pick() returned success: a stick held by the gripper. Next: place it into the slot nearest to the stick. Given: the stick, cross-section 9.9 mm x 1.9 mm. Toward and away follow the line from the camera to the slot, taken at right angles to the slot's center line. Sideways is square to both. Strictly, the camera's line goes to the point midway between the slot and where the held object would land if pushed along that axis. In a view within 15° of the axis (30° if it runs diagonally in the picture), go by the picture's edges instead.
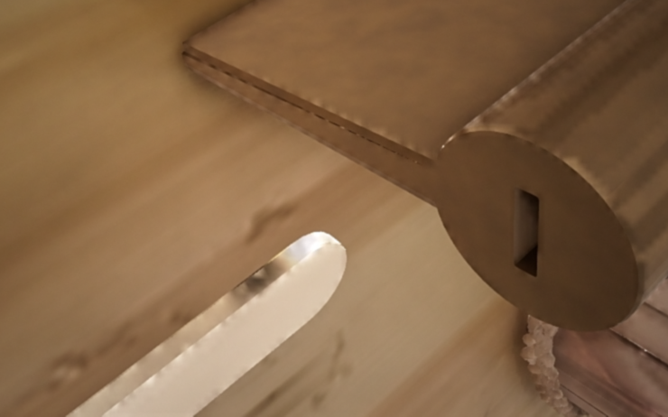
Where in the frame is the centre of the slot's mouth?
x=525, y=233
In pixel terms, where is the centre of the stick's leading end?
x=340, y=252
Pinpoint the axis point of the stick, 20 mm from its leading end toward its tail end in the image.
x=160, y=394
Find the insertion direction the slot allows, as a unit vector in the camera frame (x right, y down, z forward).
[0.75, -0.49, 0.44]
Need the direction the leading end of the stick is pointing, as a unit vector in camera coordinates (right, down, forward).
[0.75, -0.50, 0.43]
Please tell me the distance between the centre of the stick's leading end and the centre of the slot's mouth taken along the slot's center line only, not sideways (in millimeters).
17.6 mm
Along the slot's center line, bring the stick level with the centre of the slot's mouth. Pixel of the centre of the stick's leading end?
x=465, y=151
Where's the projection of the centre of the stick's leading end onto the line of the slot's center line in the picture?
x=405, y=343
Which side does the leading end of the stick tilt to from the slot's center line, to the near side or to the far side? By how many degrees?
near side, 1 degree
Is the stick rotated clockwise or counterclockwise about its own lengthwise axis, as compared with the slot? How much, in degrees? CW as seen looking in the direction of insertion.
clockwise, 10 degrees
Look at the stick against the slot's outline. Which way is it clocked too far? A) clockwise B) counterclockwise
A
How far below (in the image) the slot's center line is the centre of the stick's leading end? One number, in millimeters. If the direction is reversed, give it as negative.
-9.5
